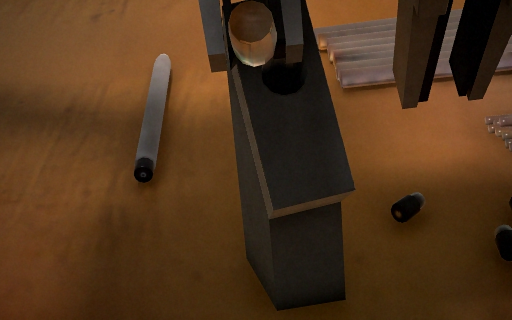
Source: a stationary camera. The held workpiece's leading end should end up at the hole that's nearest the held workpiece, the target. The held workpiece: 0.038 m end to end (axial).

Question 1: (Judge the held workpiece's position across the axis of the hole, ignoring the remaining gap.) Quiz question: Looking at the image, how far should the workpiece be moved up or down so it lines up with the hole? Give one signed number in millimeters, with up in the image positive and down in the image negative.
-1.3 mm

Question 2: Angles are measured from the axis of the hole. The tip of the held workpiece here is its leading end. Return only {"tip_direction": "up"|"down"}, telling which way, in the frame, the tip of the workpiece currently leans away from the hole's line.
{"tip_direction": "up"}

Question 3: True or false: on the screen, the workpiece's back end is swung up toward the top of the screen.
False

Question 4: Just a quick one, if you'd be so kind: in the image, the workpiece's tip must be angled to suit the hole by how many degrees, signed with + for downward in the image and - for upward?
+7°

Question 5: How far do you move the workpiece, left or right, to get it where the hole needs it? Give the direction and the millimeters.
8.4 mm right

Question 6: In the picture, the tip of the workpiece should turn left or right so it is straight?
left
